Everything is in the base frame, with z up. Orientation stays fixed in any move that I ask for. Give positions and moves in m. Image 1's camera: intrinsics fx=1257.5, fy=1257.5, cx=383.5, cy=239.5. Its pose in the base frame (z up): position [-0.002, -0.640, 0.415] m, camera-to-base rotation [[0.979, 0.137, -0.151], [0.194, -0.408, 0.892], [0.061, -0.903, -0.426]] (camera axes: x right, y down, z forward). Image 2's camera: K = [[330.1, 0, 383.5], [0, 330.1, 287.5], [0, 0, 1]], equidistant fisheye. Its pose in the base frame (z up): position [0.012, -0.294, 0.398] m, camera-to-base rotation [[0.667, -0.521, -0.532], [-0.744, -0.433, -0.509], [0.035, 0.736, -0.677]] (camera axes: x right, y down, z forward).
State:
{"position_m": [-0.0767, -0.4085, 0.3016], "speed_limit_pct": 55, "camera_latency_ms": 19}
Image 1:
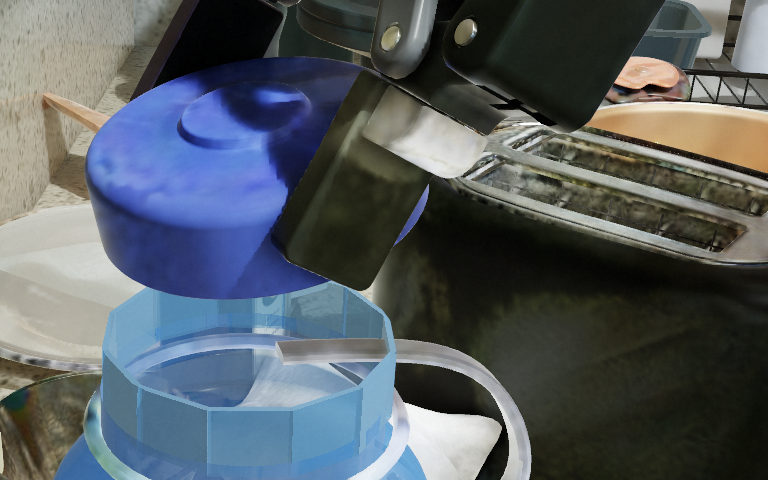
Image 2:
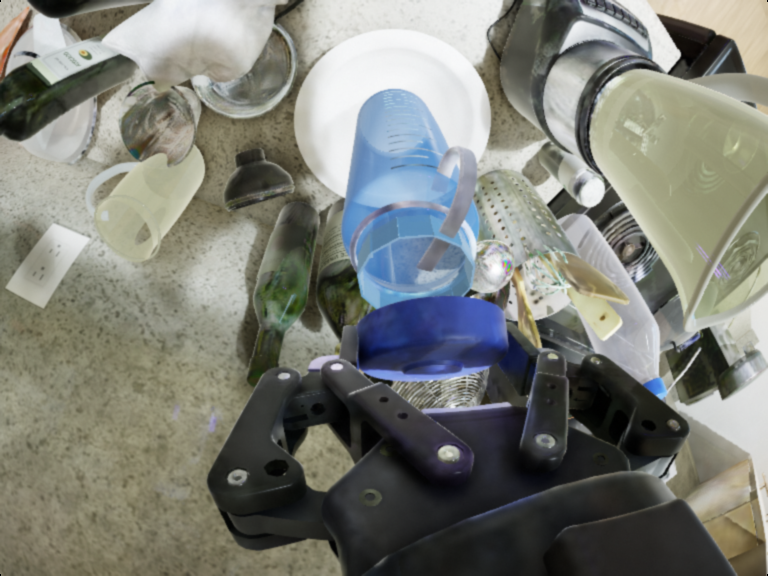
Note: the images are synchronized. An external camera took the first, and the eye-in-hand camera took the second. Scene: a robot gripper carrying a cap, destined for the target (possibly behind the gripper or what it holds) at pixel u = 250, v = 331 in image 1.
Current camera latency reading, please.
19 ms
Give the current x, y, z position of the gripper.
[-0.0767, -0.4085, 0.3016]
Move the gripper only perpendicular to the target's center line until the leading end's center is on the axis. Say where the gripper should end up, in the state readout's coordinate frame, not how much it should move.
[-0.0805, -0.4068, 0.3016]
